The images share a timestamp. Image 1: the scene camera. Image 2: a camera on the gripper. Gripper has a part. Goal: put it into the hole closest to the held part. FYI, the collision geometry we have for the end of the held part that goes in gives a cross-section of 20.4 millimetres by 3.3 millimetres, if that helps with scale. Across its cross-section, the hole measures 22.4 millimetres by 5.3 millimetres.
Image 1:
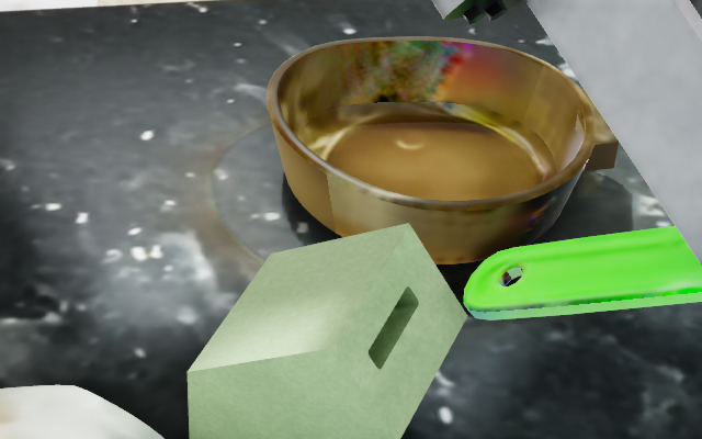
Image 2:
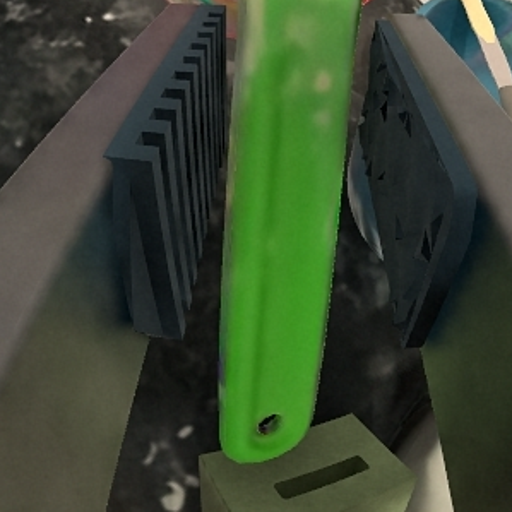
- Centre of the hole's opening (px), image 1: (394, 327)
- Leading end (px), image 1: (469, 287)
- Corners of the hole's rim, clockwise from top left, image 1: (408, 284), (419, 302), (379, 371), (366, 352)
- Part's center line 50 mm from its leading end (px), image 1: (679, 264)
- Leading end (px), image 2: (265, 455)
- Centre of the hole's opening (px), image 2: (323, 477)
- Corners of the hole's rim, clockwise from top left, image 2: (271, 484), (358, 454), (371, 467), (283, 500)
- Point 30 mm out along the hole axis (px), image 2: (339, 391)
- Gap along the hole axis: 13 mm
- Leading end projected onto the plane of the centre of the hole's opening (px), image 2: (263, 487)
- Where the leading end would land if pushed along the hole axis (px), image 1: (423, 295)
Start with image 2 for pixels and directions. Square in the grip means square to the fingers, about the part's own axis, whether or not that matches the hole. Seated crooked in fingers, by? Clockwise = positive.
-33°
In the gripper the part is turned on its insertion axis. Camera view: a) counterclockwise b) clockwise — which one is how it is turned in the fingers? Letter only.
a
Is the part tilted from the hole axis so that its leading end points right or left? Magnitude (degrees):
0°
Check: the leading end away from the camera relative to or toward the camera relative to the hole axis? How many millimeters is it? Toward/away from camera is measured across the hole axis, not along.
Toward, 5 mm
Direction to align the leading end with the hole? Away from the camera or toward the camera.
Away
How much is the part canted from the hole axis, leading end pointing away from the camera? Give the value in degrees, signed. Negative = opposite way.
-3
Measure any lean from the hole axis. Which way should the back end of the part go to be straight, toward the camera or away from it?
Toward the camera, by 3°.
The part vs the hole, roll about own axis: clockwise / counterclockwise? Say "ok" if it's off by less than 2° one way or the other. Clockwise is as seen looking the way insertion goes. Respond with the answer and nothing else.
Counterclockwise
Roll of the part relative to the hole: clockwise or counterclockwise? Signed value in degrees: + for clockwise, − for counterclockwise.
-5
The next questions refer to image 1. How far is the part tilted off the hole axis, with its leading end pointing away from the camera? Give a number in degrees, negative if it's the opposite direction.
0
